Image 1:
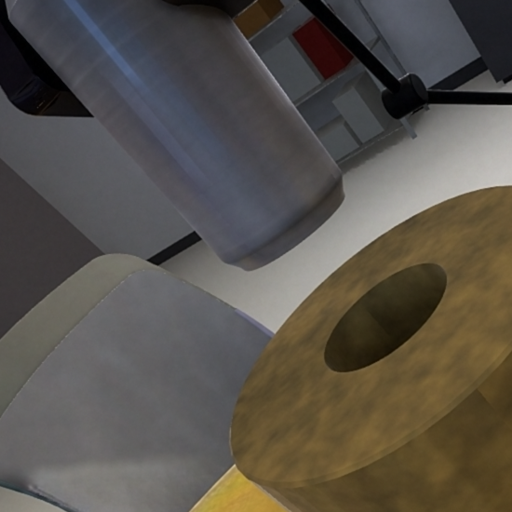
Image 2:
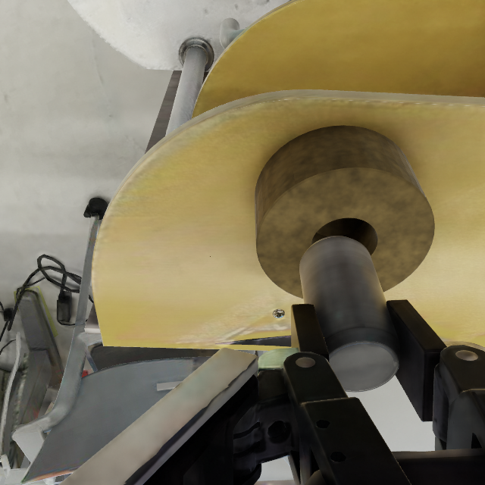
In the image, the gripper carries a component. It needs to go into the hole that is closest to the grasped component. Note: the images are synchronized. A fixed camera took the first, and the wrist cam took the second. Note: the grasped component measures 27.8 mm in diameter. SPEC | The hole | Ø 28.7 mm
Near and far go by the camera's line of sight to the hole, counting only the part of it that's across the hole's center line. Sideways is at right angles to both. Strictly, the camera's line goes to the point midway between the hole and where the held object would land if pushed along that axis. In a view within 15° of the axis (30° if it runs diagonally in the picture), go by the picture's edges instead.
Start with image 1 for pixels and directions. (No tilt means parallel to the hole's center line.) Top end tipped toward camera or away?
away
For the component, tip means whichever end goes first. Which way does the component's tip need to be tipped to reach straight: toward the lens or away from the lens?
Away from the lens, by 4°.
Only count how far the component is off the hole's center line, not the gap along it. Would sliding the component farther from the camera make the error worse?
Yes
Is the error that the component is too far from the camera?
Yes
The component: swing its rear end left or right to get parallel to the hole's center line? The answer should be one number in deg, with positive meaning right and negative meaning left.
-3
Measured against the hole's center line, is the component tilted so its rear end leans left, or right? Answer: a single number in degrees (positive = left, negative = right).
-3
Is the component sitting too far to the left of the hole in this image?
Yes
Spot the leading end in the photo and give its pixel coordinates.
[294, 231]
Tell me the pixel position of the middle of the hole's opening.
[383, 315]
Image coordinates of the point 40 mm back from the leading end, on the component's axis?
[137, 34]
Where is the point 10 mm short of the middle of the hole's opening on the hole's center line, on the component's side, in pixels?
[351, 277]
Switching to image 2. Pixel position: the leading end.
[333, 260]
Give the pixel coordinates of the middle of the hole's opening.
[344, 244]
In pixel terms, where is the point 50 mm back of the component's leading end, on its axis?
[357, 358]
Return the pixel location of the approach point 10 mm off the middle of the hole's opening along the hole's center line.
[348, 259]
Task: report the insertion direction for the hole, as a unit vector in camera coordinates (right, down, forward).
[0.00, -0.65, 0.76]
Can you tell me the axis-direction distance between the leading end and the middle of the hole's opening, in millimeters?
19.8 mm
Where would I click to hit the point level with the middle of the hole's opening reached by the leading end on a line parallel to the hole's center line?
[327, 228]
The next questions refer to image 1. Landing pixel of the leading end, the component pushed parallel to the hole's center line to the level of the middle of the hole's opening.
[359, 305]
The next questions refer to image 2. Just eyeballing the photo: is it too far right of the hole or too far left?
It's too far left.
